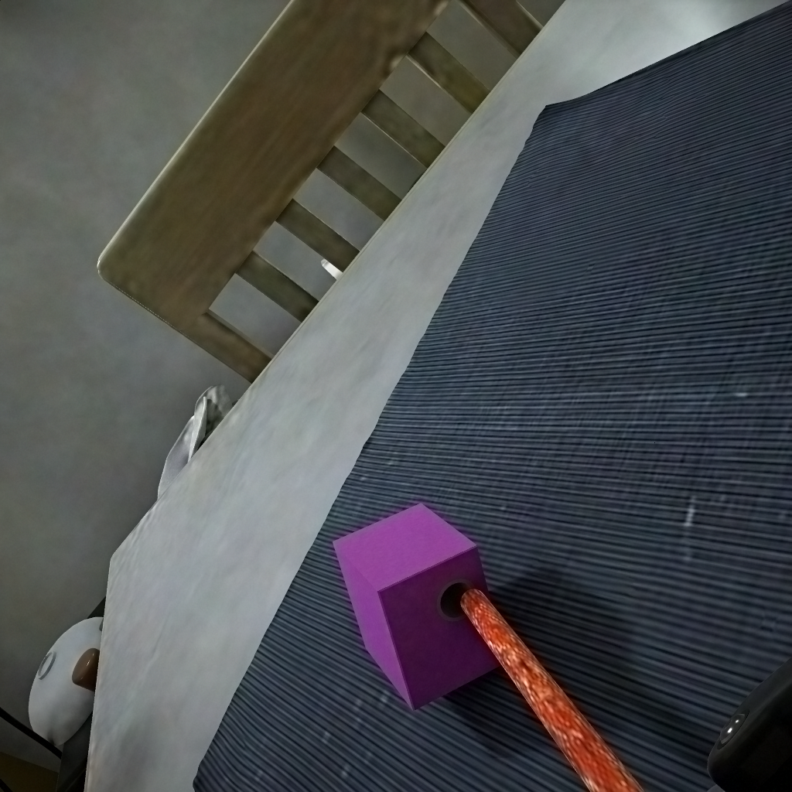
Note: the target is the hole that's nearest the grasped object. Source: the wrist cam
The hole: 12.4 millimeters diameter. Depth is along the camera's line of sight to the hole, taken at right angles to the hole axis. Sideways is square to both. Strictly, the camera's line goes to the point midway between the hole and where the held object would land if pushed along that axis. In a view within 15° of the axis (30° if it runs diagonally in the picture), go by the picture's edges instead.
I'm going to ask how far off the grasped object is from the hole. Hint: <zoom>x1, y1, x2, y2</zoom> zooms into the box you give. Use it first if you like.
<zoom>400, 530, 540, 670</zoom>
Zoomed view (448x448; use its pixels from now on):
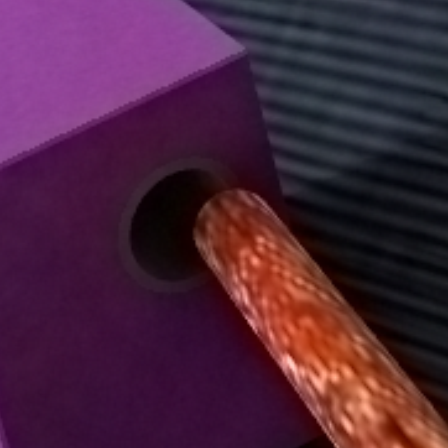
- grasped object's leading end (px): (233, 228)
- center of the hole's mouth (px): (183, 225)
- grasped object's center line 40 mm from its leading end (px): (344, 375)
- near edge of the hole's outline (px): (146, 192)
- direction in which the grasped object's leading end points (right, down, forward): [-0.16, -0.09, 0.98]
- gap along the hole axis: 1.8 mm
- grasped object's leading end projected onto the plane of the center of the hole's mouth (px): (225, 221)
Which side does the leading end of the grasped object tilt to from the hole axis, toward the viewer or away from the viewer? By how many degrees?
away, 14.9°
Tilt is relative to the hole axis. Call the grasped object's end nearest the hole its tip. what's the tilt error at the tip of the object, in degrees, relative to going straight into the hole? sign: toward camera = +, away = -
-14.9°
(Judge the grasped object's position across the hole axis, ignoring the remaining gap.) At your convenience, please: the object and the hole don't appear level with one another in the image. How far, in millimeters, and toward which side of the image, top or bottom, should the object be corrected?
Toward the bottom, 3.2 mm
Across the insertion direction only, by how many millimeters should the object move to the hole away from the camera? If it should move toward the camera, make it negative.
-3.7 mm
